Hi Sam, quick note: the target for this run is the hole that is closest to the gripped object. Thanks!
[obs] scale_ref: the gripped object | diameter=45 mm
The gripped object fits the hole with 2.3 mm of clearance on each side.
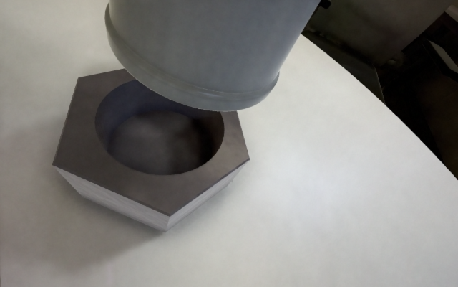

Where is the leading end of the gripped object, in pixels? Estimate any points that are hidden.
(201, 52)

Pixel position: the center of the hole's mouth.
(166, 118)

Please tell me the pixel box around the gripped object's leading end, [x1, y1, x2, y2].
[107, 5, 270, 114]

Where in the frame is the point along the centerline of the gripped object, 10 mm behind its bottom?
(210, 15)

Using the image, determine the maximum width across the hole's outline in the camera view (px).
130 px

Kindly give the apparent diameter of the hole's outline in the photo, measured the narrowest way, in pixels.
97 px

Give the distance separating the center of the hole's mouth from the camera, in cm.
8.4 cm

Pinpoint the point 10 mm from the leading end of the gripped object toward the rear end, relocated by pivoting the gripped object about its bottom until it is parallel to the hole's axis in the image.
(209, 15)

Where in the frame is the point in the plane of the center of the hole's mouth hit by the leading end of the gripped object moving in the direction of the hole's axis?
(185, 124)

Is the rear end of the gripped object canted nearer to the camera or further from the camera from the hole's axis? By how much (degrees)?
Further, 0.2 degrees

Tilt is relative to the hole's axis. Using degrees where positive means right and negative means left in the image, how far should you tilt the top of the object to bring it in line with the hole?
-2.7°

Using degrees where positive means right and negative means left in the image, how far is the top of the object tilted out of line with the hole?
2.7°

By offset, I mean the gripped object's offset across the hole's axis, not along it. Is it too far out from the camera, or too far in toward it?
Too far in toward the camera, 1.0 mm.
